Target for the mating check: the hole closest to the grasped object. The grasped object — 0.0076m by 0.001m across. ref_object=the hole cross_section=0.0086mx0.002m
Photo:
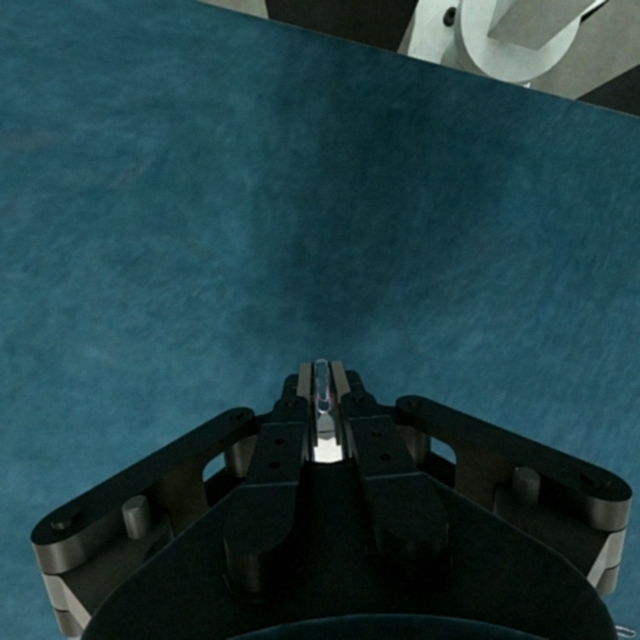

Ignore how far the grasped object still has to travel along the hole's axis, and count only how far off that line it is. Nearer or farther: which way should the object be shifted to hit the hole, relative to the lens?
Farther
